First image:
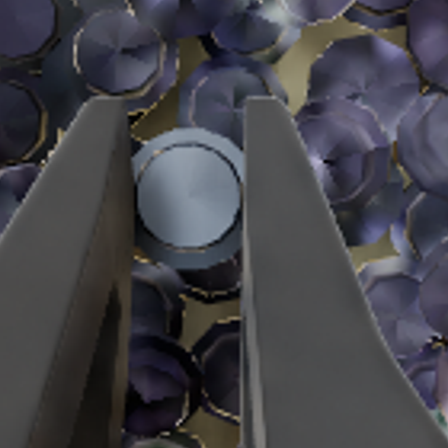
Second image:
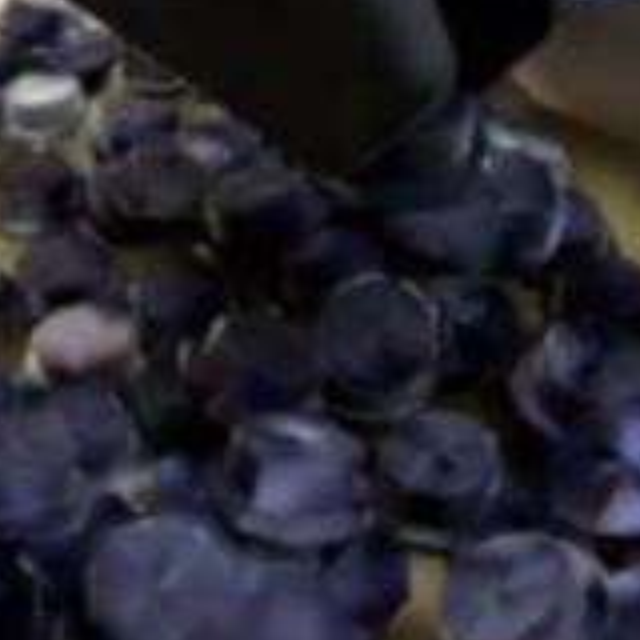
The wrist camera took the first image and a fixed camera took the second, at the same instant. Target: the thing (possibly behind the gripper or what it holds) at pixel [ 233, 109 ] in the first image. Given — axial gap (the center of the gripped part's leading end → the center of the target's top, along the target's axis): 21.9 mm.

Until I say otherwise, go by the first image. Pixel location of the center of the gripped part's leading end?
x=190, y=199
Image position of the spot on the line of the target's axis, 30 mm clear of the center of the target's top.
x=233, y=108
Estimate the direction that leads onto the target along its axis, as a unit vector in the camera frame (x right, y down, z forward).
[0.10, -0.06, 0.99]
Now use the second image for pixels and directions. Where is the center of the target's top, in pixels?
x=437, y=450
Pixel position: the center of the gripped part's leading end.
x=396, y=152
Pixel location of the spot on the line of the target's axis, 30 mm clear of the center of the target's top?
x=455, y=118
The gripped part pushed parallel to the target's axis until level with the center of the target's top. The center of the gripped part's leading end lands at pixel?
x=394, y=372
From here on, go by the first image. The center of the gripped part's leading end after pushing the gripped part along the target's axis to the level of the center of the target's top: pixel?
x=196, y=185
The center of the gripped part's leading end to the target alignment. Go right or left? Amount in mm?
4.0 mm right
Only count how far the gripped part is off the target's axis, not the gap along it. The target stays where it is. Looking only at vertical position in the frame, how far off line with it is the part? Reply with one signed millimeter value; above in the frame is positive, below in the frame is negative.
-8.5 mm
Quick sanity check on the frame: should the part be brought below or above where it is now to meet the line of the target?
Above
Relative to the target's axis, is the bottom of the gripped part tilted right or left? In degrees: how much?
0°
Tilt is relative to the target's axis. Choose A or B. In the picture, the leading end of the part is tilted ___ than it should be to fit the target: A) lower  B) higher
A
